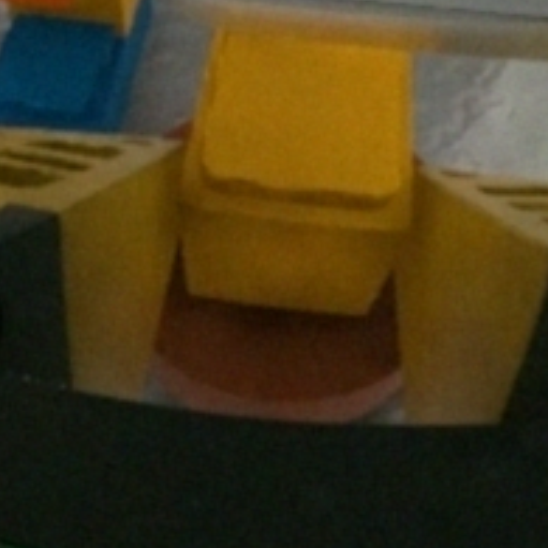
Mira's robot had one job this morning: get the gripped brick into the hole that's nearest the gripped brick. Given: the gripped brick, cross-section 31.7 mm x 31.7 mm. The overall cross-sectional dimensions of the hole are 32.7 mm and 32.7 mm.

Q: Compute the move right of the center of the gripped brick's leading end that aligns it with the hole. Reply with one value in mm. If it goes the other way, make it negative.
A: 0.0
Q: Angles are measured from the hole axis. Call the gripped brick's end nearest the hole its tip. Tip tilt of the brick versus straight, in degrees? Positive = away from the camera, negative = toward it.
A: +7°
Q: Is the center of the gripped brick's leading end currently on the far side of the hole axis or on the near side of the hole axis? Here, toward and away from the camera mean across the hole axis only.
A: Near side
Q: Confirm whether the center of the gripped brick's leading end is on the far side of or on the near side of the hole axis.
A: Near side
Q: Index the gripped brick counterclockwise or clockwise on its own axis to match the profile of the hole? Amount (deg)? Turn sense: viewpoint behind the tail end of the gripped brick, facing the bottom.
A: 3 degrees counterclockwise
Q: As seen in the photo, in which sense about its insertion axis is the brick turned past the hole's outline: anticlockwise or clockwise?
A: clockwise
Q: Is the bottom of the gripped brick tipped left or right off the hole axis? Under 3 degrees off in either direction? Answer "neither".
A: neither
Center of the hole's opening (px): (286,232)
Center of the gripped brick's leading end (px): (286,229)
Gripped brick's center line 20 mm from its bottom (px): (294,181)
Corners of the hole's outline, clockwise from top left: (211,159), (366,170), (372,309), (192,298)
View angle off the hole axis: 31 degrees
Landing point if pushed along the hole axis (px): (284,240)
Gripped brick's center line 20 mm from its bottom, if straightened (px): (294,169)
